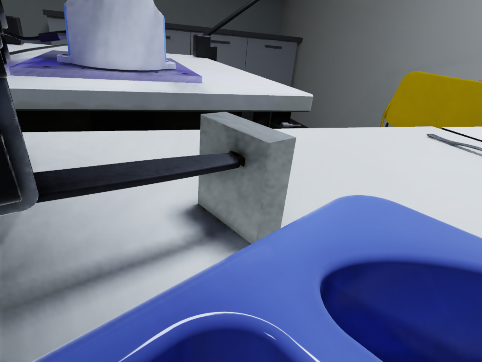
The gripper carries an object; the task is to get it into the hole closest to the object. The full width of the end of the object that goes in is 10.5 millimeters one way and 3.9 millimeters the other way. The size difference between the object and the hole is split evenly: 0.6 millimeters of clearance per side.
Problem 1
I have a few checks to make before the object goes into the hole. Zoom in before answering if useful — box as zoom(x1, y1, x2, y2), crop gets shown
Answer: zoom(170, 100, 280, 210)
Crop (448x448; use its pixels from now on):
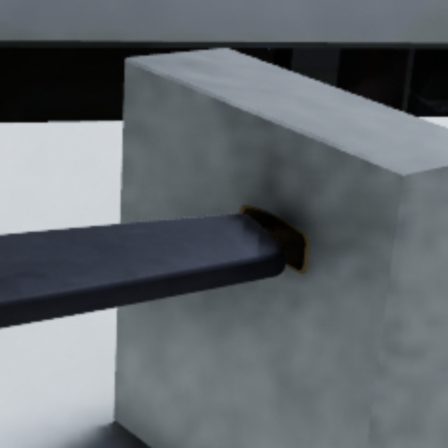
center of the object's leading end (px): (269, 242)
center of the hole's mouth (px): (272, 236)
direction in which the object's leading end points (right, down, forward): [0.79, -0.15, 0.59]
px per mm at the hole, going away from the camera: 5.2
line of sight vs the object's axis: 54°
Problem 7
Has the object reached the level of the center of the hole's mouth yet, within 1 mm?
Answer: yes
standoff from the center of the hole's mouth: 0.9 mm
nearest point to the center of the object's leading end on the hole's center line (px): (267, 237)
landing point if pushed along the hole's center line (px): (274, 240)
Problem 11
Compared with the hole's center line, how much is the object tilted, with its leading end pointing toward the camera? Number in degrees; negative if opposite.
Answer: 2
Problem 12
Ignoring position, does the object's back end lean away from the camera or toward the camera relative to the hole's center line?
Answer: away
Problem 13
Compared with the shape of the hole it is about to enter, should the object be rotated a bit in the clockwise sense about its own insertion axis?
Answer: No
